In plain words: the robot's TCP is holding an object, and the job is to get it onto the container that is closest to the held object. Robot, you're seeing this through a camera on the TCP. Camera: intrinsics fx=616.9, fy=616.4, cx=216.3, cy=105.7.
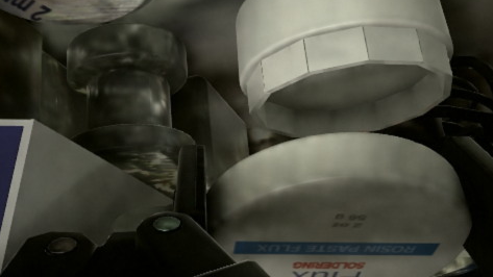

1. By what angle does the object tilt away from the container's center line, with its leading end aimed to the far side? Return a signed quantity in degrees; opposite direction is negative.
19
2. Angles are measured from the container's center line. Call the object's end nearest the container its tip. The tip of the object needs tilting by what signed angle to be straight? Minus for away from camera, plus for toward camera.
+19°
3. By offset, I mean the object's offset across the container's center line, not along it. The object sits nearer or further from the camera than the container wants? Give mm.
Nearer, 13 mm.
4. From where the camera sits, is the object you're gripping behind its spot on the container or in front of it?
In front
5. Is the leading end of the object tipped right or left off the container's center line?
left
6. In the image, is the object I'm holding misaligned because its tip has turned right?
No
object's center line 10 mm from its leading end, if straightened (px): (333, 247)
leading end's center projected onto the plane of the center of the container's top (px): (310, 94)
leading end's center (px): (327, 207)
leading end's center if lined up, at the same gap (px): (368, 212)
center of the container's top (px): (349, 104)
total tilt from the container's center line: 19°
